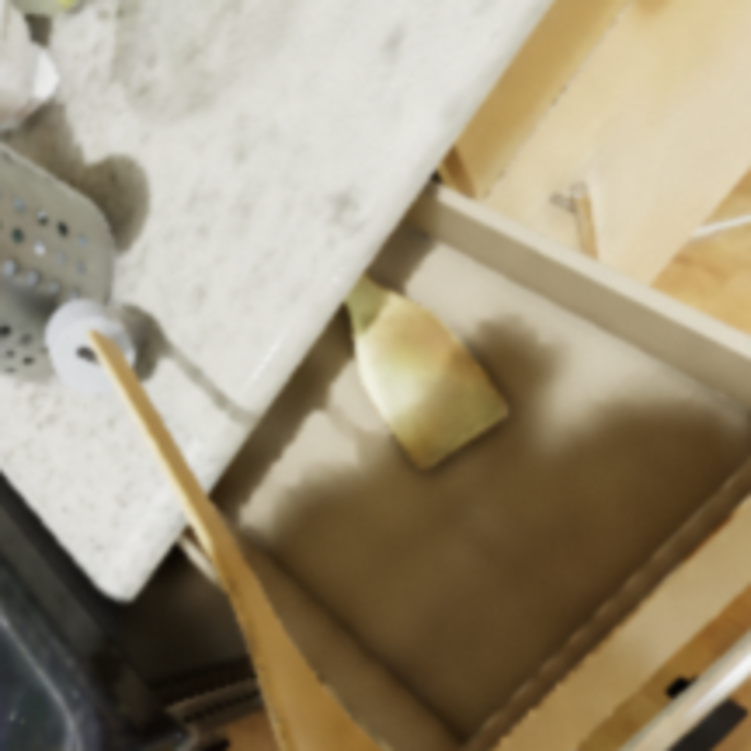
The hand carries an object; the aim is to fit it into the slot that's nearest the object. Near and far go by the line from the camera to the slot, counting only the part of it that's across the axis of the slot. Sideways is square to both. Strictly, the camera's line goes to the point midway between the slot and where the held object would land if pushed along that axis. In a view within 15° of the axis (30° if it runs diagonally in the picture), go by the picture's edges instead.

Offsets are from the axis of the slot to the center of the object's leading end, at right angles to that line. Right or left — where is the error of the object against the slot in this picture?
Right
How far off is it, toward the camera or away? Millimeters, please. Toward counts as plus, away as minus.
+12.1 mm
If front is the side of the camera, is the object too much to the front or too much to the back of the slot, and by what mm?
Too much to the front, 12.1 mm.
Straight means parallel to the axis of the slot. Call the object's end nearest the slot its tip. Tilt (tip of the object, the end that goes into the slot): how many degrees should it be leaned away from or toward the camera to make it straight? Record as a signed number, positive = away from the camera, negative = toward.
10°
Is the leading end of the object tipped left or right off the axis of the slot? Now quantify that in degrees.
0 degrees
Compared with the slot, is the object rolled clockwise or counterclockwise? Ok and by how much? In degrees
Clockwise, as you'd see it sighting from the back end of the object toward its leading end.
8 degrees clockwise
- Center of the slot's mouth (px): (94, 357)
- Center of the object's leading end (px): (99, 336)
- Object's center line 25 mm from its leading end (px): (114, 364)
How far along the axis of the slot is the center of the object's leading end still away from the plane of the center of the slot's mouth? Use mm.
Unclear from this far: roughly 2 to 37 mm. A closer look would help.
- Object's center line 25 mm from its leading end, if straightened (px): (110, 356)
